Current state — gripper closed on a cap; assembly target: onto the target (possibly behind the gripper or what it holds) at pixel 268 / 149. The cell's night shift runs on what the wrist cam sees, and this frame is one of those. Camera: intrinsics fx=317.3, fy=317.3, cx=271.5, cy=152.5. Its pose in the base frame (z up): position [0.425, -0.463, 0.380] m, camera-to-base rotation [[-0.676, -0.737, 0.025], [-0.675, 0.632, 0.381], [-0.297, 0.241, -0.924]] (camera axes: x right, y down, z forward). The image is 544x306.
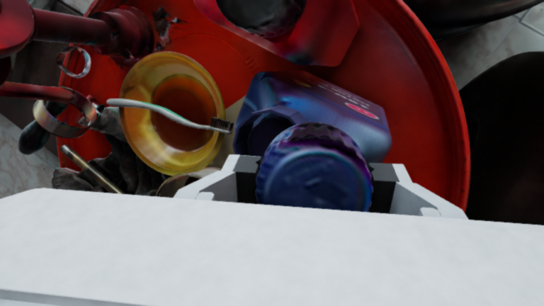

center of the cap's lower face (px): x=312, y=173
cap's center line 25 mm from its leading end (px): x=312, y=192
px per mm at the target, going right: 1.8
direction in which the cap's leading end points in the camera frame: [0.12, -0.23, 0.97]
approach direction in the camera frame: [0.30, -0.24, 0.92]
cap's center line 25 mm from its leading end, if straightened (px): x=301, y=193
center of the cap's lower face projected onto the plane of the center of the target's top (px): x=318, y=162

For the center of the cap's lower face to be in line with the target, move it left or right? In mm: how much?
left, 27.5 mm

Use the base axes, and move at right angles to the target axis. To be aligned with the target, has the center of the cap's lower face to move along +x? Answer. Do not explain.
yes

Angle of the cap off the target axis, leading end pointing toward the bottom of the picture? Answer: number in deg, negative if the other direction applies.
1

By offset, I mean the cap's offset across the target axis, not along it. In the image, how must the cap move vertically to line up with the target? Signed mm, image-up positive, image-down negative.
+5.5 mm

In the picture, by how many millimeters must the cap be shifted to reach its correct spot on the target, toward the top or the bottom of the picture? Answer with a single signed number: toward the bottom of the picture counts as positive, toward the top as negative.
-5.5 mm

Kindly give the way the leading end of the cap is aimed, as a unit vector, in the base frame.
[0.11, 0.15, -0.98]

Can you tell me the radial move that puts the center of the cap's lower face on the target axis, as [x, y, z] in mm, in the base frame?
[23.3, 15.5, 0.0]

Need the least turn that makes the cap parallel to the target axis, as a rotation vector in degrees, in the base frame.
[-8, 7, 0]

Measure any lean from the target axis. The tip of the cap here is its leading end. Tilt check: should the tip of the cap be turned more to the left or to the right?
right
